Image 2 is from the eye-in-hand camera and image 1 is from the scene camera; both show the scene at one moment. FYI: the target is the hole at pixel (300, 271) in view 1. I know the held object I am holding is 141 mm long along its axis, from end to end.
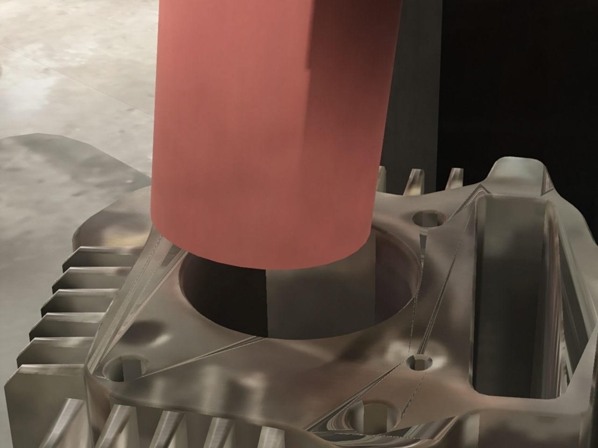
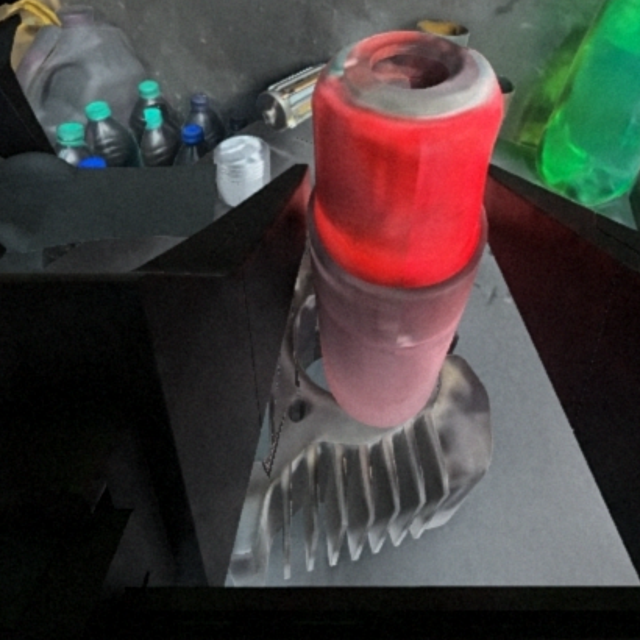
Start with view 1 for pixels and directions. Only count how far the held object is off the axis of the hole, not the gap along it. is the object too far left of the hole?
yes
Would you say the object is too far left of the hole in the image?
Yes
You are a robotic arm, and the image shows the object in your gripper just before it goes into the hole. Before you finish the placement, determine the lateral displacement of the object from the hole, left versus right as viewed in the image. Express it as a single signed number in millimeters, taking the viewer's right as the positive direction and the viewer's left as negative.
-8 mm
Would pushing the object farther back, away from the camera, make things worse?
Yes
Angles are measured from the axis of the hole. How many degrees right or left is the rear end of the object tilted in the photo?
6° right.
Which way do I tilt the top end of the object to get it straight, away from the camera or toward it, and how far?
Toward the camera, 3 degrees
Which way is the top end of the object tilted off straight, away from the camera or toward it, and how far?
Away from the camera, 3 degrees
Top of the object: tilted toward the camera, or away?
Away
